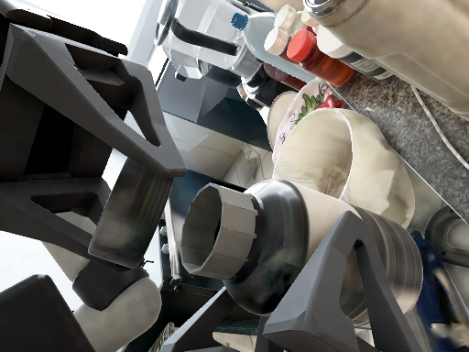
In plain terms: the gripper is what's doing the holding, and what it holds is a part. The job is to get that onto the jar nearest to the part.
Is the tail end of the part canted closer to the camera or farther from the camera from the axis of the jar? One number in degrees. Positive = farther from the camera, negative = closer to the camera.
+11

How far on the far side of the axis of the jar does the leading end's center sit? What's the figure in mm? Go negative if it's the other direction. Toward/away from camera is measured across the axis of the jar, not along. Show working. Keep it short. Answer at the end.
Leading end at (155, 217), jar at (199, 226)
Gap along the axis ≈ 18.9 mm
Pushed straight on, it lands at (194, 226)
Its miss has a component of 4.7 px farther from the camera
Scale that way ≈ 0.87 px/mm
Offset = 4.7 / 0.87 = 5.4 mm
Final answer: +5.4

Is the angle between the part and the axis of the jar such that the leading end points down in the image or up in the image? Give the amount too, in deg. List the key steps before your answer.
Leading end at (155, 217)
20 mm back along its center line: (110, 200)
If it were straight, that would be at (109, 205)
The difference has a component of 5.5 px up in the image
At about 2.44 px/mm, that's 5.5 / 2.44 = 2.3 mm
Its tail end leans asin(2.3 / 20) = 7° that way, so its leading end points down in the image
Final answer: 7° down

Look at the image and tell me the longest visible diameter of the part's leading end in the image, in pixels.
109

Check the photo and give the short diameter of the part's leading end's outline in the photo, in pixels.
10

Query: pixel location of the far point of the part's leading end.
(151, 217)

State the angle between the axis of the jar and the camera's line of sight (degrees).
67
